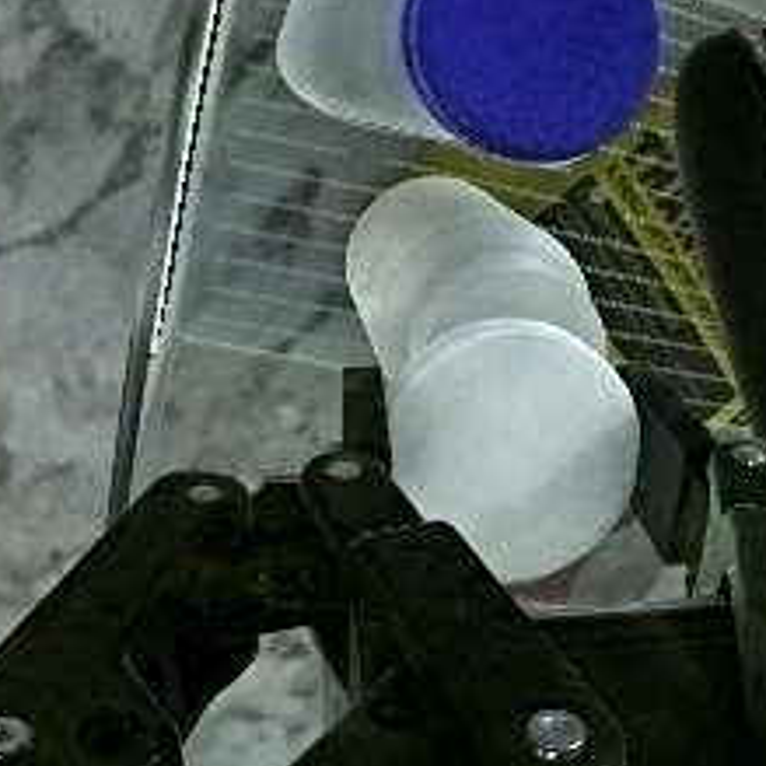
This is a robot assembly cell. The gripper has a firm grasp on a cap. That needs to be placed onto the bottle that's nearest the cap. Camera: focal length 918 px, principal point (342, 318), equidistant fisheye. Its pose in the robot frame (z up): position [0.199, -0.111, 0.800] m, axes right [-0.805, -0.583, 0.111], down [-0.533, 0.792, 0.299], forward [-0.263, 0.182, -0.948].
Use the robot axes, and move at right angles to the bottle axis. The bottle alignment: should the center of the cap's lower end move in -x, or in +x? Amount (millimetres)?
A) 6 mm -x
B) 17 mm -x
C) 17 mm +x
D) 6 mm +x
A
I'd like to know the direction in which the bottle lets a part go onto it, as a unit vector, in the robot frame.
[0.00, 0.00, -1.00]
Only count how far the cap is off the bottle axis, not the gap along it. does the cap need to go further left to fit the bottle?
no
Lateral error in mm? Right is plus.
-11 mm
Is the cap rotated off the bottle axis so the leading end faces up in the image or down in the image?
down
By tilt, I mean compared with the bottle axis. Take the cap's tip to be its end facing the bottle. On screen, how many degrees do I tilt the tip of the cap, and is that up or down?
6°, up
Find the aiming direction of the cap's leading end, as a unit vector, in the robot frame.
[-0.14, 0.03, -0.99]
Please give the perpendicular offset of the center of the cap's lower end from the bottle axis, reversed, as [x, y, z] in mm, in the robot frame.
[-6.4, -10.1, 0.0]
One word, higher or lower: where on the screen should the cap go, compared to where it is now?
higher
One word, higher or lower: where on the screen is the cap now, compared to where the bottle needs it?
lower
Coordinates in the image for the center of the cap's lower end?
(502, 442)
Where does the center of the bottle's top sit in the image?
(517, 363)
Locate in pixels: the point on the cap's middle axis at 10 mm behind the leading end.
(512, 461)
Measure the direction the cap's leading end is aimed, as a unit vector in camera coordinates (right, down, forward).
[-0.02, -0.20, 0.98]
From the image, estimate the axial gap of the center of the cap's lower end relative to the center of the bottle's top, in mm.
28 mm
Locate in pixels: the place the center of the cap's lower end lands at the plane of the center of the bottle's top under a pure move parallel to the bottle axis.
(465, 385)
